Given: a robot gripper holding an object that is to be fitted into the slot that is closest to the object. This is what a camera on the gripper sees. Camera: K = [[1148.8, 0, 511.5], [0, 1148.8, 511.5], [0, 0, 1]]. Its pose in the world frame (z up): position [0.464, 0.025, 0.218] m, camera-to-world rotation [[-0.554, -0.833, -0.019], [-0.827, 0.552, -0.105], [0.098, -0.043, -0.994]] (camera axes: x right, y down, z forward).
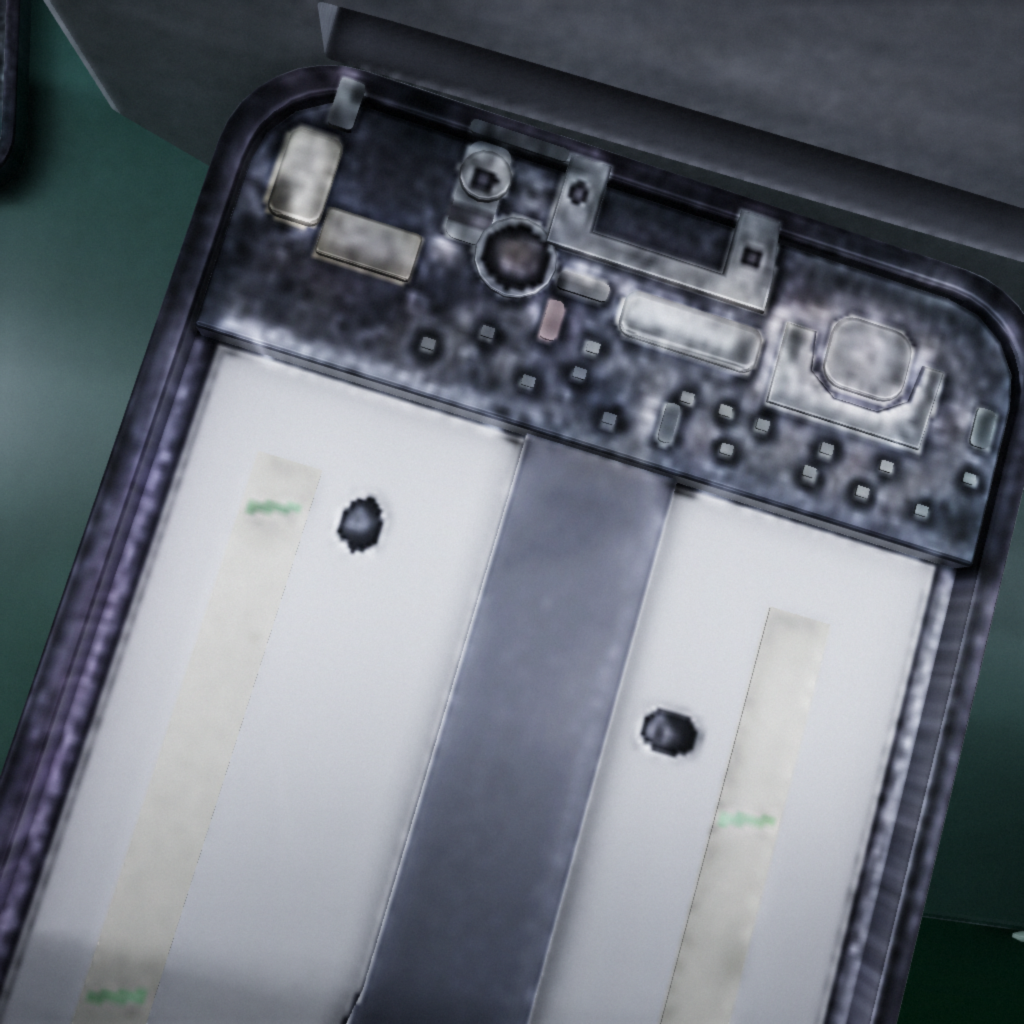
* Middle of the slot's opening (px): (756, 157)
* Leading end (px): (663, 185)
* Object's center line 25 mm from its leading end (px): (588, 447)
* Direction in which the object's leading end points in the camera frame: [0.28, -0.95, 0.12]
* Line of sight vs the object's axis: 66°
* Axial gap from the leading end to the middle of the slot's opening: 3.8 mm
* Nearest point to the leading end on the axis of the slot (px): (746, 198)
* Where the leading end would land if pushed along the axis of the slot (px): (673, 146)

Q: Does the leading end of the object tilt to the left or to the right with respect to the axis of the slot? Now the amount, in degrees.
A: 2° right

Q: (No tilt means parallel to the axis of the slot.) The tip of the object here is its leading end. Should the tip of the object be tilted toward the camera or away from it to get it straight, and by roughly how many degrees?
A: Toward the camera, 4°

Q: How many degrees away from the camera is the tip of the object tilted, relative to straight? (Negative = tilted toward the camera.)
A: 4°

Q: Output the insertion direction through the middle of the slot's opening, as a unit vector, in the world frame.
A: [0.67, -0.75, 0.00]

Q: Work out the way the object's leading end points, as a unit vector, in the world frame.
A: [0.63, -0.77, -0.06]

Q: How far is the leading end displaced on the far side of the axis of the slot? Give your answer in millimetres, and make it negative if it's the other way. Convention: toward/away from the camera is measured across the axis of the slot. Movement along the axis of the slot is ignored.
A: 1.4

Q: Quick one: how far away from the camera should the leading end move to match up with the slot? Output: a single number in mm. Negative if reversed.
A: -1.4

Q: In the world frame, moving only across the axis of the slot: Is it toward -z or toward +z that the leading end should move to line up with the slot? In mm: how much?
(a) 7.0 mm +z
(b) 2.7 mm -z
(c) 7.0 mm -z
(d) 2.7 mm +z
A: d

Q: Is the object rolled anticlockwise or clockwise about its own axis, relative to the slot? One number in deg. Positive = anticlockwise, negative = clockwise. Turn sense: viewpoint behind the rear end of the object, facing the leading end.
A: 0

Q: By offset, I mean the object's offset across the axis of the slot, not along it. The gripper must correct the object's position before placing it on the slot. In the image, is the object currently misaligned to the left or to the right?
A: To the left

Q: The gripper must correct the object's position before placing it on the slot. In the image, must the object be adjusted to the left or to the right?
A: To the right
